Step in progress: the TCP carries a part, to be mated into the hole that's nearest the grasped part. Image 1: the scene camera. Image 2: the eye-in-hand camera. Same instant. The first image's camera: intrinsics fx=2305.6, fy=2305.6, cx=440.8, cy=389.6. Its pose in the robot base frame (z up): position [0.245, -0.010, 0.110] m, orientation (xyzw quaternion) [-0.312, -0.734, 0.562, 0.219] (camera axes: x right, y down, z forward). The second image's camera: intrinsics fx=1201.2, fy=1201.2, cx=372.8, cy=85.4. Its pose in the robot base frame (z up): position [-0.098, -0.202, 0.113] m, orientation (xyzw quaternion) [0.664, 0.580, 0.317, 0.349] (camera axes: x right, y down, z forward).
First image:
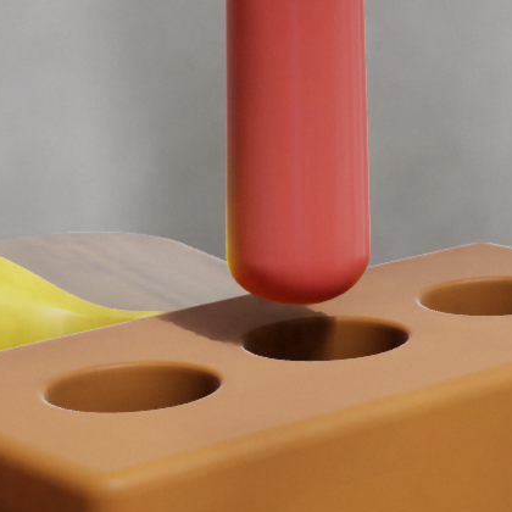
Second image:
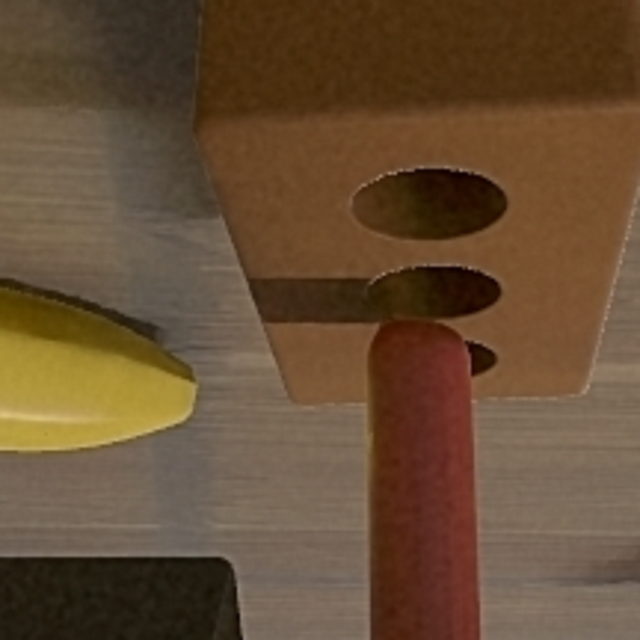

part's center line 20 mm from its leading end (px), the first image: (291, 136)
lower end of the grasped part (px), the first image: (299, 303)

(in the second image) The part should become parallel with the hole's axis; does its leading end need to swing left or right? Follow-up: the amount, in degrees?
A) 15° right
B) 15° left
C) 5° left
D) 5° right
C
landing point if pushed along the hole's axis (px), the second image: (416, 299)
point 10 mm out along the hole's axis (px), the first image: (321, 257)

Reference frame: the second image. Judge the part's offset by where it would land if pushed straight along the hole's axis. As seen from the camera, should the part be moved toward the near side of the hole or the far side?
near

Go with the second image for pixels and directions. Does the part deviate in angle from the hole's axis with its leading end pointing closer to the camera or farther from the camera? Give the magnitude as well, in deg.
4° farther

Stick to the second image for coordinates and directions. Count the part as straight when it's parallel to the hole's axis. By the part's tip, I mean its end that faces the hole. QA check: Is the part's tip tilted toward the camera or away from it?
The tip is tilted 4° away from the camera.
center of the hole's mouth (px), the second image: (432, 294)
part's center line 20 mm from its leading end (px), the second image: (409, 460)
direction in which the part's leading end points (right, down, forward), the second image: [0.08, -0.79, 0.61]
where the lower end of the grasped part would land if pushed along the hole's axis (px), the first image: (301, 338)
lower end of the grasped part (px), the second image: (417, 327)
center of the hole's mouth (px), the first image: (325, 338)

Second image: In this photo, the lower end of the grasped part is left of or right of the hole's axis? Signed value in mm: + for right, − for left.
-2

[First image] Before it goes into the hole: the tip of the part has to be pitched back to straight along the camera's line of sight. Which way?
Away from the lens

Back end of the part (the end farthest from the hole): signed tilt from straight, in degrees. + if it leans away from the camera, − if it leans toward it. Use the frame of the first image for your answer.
6°

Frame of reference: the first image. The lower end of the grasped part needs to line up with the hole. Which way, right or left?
right

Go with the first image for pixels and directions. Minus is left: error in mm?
-3 mm
